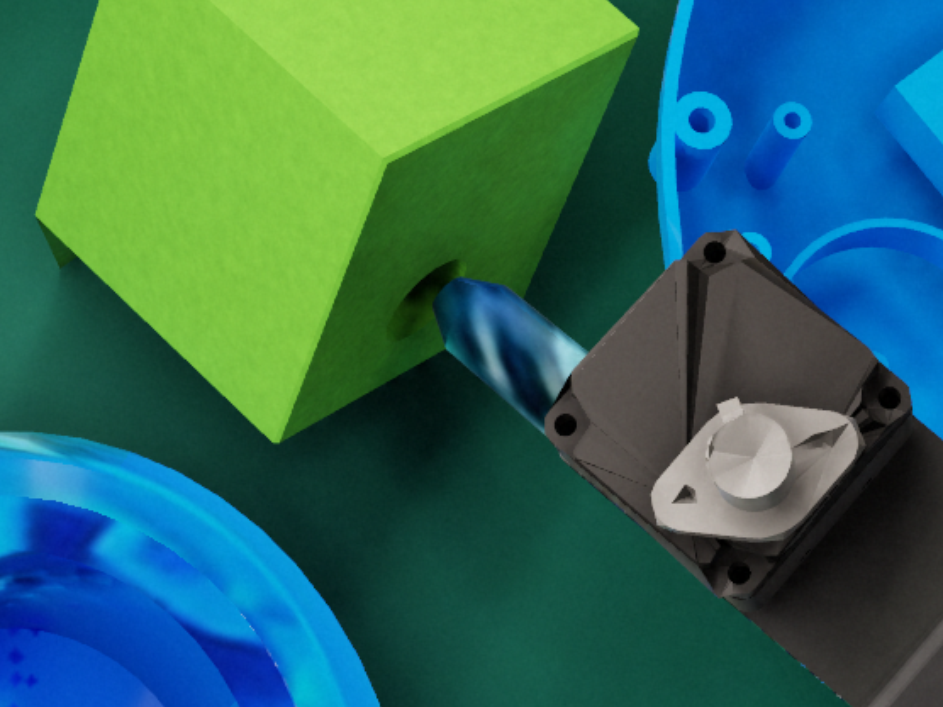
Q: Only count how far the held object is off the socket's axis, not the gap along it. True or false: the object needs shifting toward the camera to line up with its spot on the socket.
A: False
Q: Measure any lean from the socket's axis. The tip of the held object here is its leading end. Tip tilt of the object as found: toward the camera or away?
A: As found, the tip is tilted 6° away from the camera.
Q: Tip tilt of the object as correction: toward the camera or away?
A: As correction, the tip should be tilted 6° toward the camera.
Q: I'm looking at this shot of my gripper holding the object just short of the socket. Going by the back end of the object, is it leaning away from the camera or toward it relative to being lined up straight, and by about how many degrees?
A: Toward the camera, 6°
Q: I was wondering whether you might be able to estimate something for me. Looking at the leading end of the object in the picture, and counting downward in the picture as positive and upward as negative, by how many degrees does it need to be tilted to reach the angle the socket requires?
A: -2°
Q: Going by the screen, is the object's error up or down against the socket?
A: The error is up on the screen.
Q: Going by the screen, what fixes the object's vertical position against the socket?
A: Bring it lower
